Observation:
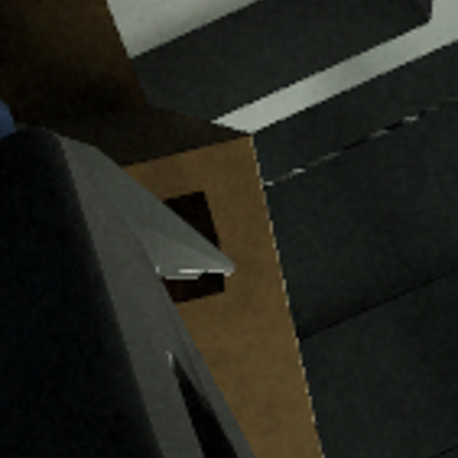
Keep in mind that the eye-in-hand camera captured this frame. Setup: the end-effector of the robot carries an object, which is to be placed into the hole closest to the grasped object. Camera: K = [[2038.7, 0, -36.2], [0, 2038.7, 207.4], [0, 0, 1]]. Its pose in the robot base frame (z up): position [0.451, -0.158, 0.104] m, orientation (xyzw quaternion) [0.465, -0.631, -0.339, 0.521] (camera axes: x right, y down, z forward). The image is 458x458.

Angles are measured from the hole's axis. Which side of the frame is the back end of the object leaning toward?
Left
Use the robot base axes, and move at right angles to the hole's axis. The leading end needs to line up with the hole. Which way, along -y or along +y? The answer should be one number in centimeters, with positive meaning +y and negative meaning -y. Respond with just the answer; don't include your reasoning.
0.34
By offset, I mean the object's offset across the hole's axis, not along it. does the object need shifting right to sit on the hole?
no
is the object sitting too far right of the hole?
yes
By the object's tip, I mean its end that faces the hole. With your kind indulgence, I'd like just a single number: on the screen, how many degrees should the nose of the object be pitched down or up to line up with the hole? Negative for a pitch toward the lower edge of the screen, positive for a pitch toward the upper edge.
+11°
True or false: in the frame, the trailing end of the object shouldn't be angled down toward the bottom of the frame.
False
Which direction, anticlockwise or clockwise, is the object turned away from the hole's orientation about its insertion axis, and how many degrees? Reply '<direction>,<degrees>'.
clockwise,8
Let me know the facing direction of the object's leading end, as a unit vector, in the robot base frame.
[-0.94, -0.34, 0.00]
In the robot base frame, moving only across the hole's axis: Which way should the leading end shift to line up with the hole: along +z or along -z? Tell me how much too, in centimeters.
-z, 0.15 cm
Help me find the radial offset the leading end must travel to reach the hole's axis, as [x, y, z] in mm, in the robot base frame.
[0.6, 3.4, -1.5]
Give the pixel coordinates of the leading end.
(214, 269)
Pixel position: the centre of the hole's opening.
(157, 255)
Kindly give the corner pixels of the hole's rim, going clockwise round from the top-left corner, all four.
(84, 219), (207, 188), (230, 290), (108, 321)
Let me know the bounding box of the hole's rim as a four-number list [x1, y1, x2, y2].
[84, 188, 230, 321]
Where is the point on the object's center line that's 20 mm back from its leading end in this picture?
(156, 250)
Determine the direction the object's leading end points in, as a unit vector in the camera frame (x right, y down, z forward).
[0.35, 0.10, 0.93]
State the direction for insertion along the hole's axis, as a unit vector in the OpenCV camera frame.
[-0.10, -0.10, 0.99]
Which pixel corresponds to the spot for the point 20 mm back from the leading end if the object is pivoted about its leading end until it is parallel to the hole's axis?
(270, 302)
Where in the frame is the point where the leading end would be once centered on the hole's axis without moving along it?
(173, 265)
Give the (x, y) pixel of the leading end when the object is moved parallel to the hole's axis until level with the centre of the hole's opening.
(197, 258)
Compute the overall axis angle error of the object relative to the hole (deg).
28 deg
